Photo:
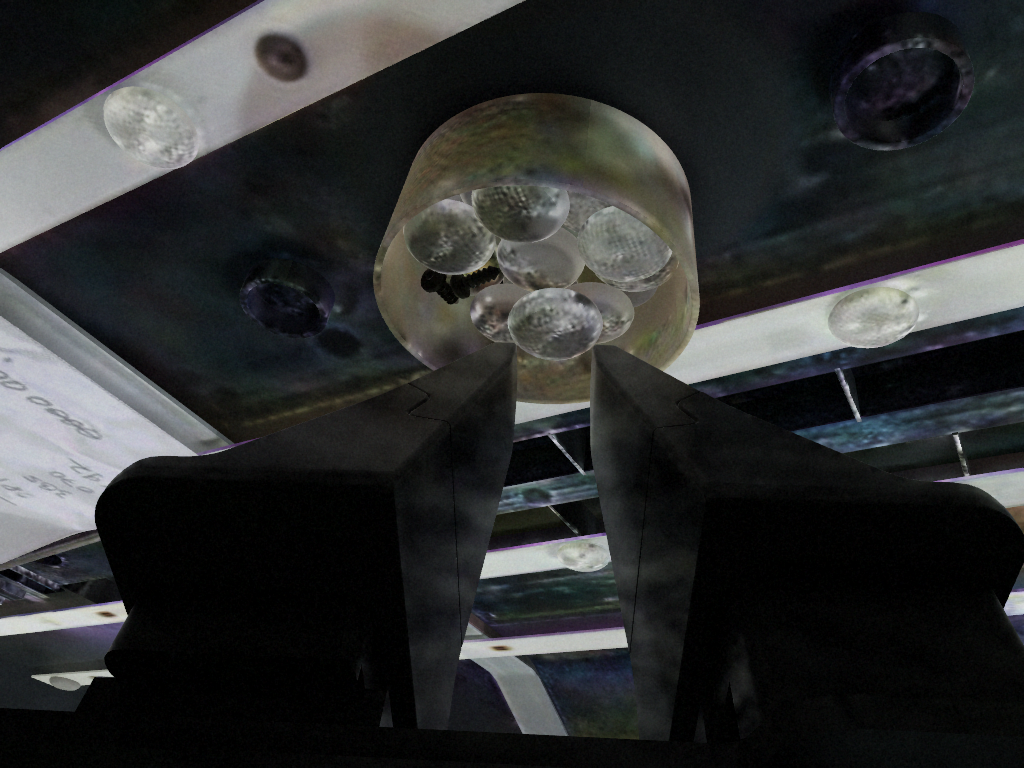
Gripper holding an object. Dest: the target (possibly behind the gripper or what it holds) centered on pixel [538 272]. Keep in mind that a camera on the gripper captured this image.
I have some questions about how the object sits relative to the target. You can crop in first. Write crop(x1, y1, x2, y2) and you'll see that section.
crop(470, 210, 650, 390)
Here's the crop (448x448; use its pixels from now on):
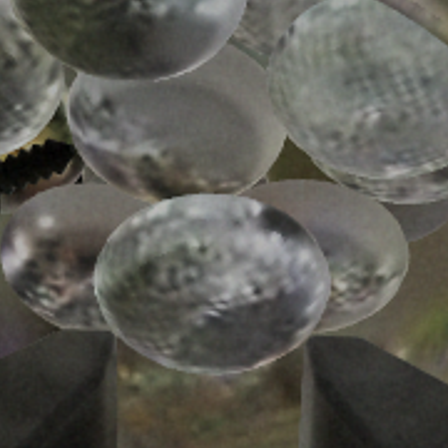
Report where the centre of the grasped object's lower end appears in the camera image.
[212, 274]
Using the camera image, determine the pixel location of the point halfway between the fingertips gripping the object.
[220, 379]
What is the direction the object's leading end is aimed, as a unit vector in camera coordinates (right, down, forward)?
[0.06, -0.78, 0.63]
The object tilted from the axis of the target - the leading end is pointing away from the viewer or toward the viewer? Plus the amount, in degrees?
away, 2.1 deg
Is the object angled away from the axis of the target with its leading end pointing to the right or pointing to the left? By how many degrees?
left, 3.7 deg
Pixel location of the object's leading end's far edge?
[200, 352]
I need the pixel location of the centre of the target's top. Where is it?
[171, 155]
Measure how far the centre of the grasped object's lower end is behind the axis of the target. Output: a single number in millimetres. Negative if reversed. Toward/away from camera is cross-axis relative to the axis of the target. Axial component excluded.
-0.7
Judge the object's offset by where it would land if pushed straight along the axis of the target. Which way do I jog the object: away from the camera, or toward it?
away
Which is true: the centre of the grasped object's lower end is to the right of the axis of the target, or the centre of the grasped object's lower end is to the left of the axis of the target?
right
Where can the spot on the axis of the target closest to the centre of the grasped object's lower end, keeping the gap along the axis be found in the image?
[154, 273]
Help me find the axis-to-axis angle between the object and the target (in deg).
4.3 deg
